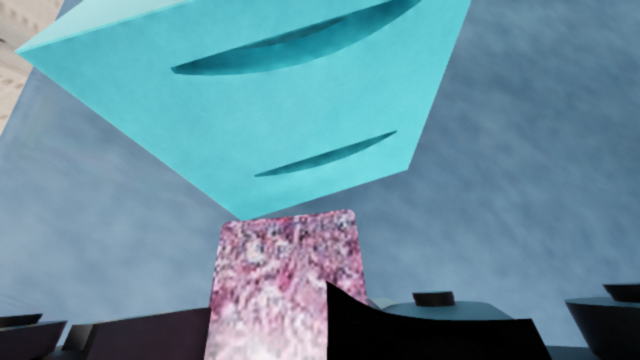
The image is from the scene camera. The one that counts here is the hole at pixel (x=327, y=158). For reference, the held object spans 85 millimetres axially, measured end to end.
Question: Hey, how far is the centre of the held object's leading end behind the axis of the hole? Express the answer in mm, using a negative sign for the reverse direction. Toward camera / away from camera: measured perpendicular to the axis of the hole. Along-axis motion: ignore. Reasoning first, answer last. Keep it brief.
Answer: Leading end at [286, 216], hole at [327, 158]
Gap along the axis ≈ 14.3 mm
Pushed straight in, it lands at [281, 187]
Its miss has a component of 16.7 px away from the viewer
Scale that way ≈ 1.38 px/mm
Offset = 16.7 / 1.38 = 12.1 mm
=> 12.1

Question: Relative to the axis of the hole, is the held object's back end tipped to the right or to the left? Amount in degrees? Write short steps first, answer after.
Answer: Leading end at [286, 216]
30 mm back along its center line: [285, 300]
If it were straight, that would be at [301, 297]
The difference has a component of 18.7 px to the left
At about 3.03 px/mm, that's 18.7 / 3.03 = 6.2 mm
Its back end leans asin(6.2 / 30) = 12° that way, so its leading end points to the right
=> 12° left

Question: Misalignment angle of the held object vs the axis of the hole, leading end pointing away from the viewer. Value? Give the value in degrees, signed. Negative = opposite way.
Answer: -6

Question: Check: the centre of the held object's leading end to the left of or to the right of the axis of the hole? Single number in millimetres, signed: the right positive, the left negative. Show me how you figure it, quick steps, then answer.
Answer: Leading end at [286, 216], hole at [327, 158]
Gap along the axis ≈ 14.3 mm
Pushed straight in, it lands at [281, 187]
Its miss has a component of 51.7 px to the left
Scale that way ≈ 2.32 px/mm
Offset = 51.7 / 2.32 = 22.3 mm
=> -22.3

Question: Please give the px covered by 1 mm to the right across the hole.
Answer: 2.4

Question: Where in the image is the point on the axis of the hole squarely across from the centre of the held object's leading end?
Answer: [338, 186]
